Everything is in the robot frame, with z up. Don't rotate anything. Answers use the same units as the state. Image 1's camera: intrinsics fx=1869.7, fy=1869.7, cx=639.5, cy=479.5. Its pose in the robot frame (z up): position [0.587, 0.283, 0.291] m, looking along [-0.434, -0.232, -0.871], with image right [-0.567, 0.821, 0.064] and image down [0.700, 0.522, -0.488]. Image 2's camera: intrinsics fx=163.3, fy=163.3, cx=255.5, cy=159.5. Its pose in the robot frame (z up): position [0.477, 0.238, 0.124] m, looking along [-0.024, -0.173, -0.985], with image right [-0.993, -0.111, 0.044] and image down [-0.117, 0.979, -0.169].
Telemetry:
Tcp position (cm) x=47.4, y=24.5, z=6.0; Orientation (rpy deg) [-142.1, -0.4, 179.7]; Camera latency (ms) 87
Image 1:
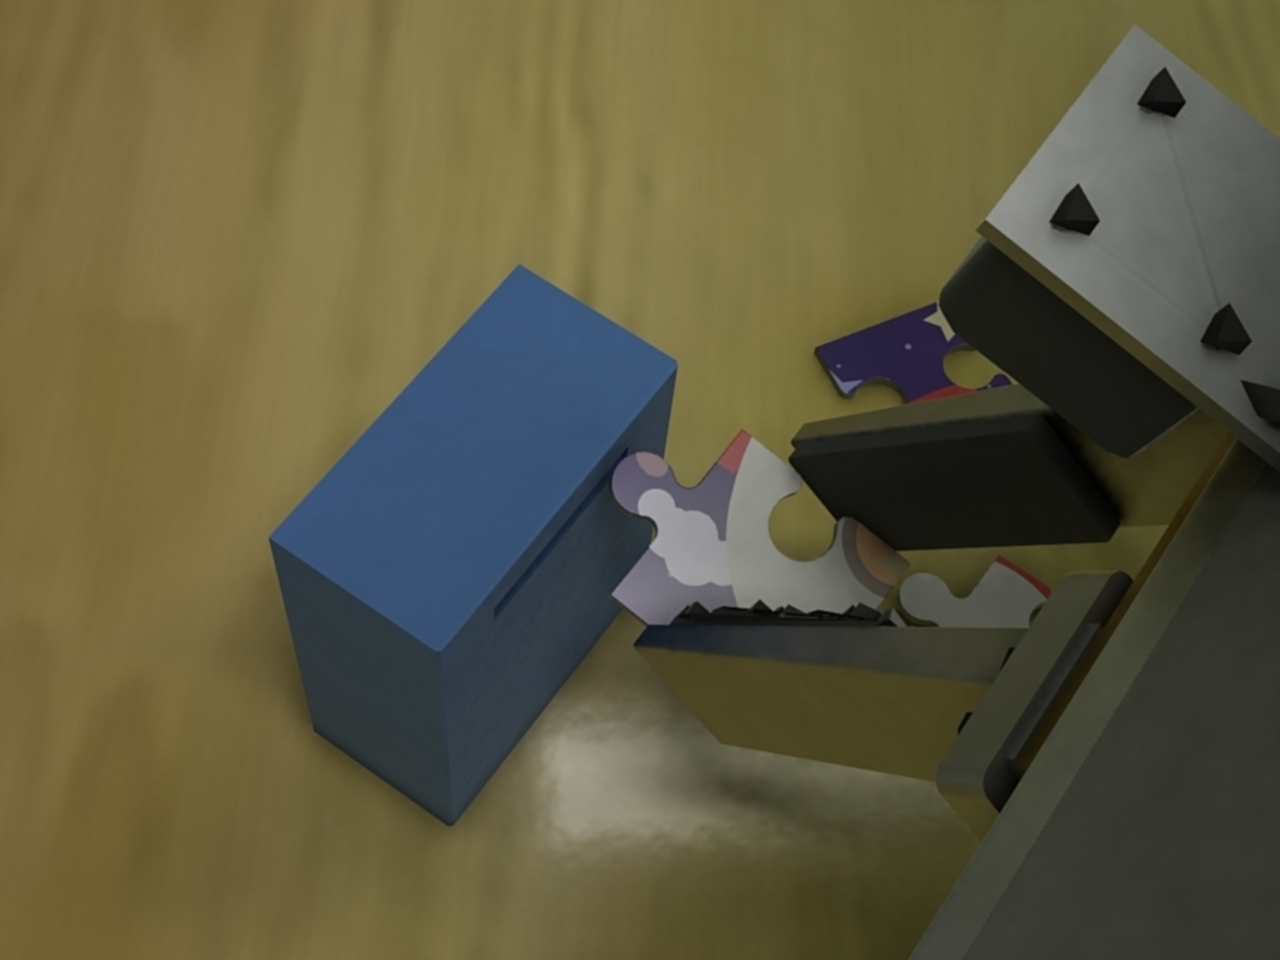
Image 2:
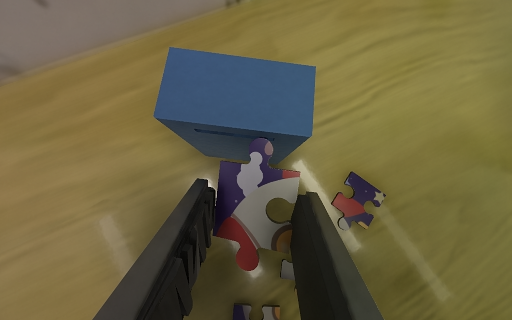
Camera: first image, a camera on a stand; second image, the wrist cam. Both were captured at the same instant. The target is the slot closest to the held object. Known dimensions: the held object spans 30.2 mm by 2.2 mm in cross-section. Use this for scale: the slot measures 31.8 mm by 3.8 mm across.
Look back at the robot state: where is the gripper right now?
x=47.4, y=24.5, z=6.0

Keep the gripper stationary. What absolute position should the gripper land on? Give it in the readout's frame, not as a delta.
x=47.4, y=24.5, z=6.0
